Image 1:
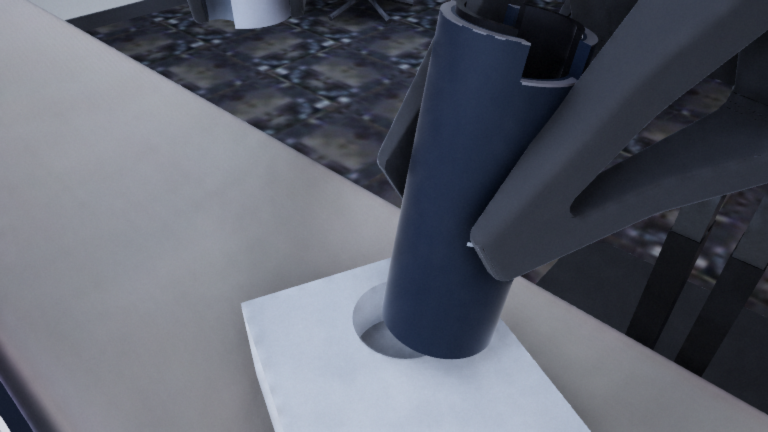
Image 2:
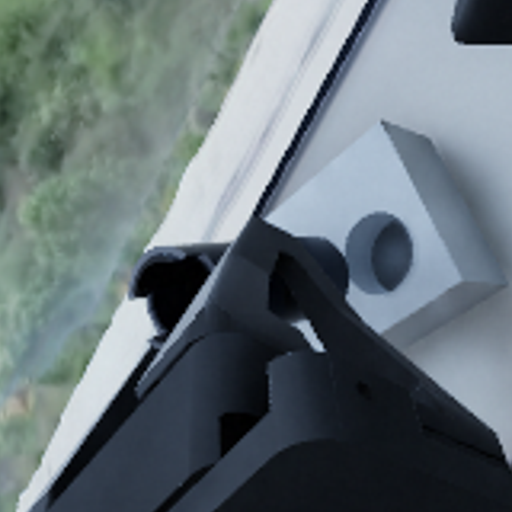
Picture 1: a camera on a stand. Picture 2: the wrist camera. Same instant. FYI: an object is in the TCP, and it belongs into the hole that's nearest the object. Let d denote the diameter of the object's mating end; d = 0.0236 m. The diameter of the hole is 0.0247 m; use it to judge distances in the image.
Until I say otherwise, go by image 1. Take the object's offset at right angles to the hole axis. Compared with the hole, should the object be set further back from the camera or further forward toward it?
Further back
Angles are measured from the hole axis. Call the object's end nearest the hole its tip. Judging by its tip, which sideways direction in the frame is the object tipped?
Left
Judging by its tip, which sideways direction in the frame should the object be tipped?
Right
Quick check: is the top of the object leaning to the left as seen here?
No.
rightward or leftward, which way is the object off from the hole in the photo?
rightward
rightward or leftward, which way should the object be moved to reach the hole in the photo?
leftward
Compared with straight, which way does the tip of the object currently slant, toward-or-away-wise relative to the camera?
Toward the camera
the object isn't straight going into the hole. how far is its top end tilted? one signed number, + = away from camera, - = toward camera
+6°
